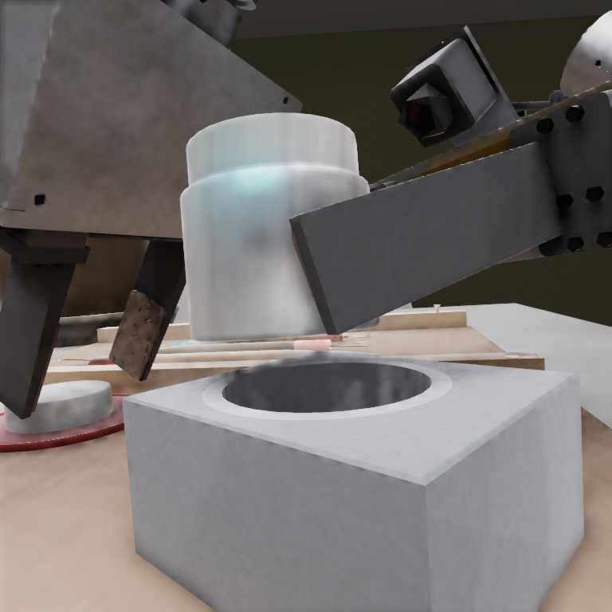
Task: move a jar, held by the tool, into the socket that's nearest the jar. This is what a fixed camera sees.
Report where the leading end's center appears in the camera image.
x=286, y=332

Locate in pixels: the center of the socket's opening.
x=325, y=382

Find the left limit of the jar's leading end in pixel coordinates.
x=193, y=340

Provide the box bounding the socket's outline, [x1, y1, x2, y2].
[222, 362, 431, 412]

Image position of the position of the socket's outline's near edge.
x=332, y=411

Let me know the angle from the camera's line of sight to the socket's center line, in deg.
77 deg

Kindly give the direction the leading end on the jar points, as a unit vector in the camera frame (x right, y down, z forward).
[0.08, 1.00, -0.01]

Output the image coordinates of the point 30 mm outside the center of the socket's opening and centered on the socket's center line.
x=318, y=265

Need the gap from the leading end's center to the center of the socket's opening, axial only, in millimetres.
13 mm

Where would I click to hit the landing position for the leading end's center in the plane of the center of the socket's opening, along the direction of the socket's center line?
x=289, y=378

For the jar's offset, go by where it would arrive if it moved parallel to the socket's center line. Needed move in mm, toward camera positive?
7 mm

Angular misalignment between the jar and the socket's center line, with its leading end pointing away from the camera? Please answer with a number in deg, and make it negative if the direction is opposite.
-4

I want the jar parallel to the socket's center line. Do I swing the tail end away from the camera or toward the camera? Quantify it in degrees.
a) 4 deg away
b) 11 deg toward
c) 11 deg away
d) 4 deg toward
d

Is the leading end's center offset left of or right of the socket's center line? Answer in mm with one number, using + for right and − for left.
-9

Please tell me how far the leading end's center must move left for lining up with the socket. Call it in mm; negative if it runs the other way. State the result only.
-9
